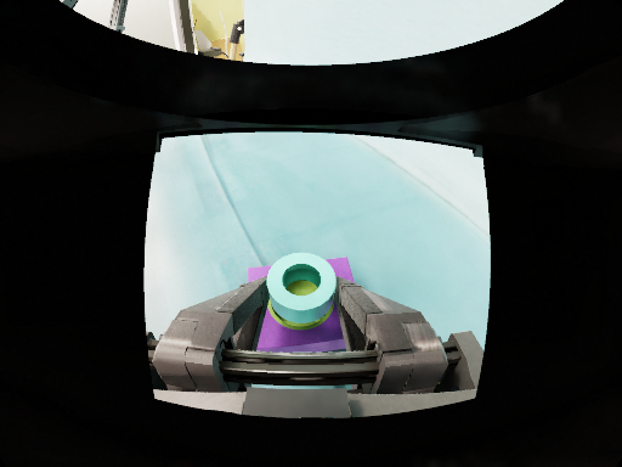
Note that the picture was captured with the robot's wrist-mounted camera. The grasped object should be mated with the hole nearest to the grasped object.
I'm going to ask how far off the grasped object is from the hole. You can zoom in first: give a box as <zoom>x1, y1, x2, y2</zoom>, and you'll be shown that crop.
<zoom>240, 230, 370, 360</zoom>
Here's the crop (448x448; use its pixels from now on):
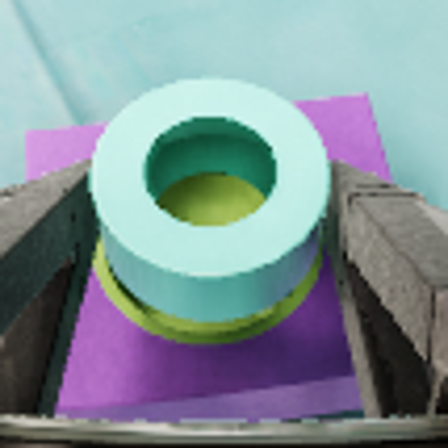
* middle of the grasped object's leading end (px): (211, 223)
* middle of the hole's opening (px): (207, 235)
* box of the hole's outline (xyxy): [104, 148, 312, 332]
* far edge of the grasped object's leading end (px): (206, 134)
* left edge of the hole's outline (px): (103, 239)
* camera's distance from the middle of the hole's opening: 19.5 cm
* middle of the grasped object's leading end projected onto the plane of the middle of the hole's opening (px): (212, 257)

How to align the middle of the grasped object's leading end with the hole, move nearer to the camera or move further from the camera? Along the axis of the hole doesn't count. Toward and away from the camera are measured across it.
further

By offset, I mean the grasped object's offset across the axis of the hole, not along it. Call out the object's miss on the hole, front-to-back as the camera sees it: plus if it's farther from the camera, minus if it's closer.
-5.1 mm
